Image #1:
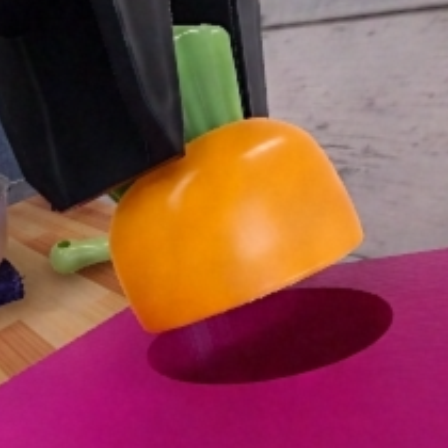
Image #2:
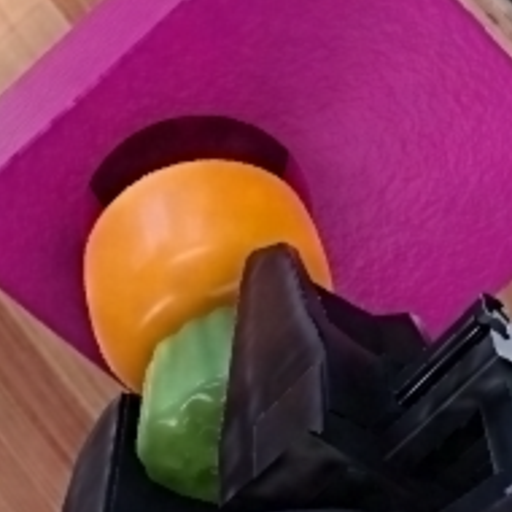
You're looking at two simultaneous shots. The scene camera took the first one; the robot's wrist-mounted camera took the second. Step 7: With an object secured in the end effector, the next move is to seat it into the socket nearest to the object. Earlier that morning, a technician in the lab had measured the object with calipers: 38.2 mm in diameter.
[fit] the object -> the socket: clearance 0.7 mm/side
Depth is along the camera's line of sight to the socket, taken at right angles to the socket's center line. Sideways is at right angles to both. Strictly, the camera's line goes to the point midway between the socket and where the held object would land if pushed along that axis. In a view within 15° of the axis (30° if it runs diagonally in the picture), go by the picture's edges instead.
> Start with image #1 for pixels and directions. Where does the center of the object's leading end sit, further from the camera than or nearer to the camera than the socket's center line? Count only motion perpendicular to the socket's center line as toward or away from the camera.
further

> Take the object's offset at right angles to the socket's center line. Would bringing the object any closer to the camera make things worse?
No

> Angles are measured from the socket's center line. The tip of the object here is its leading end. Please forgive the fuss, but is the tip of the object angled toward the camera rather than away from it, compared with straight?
Yes

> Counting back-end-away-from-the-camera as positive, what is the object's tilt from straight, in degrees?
11 degrees

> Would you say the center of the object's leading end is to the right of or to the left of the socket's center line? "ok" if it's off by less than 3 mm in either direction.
ok

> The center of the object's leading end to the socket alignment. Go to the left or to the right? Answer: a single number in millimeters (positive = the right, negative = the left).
-0.3

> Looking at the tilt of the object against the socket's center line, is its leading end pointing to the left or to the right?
right

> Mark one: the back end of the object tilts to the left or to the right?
left
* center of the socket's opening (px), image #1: (248, 328)
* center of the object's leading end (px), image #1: (239, 292)
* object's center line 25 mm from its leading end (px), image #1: (180, 174)
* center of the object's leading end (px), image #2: (196, 245)
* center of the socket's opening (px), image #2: (196, 219)
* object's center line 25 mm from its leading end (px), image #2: (227, 356)
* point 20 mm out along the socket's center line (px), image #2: (205, 282)
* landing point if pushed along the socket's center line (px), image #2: (193, 223)
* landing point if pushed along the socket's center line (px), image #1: (249, 326)
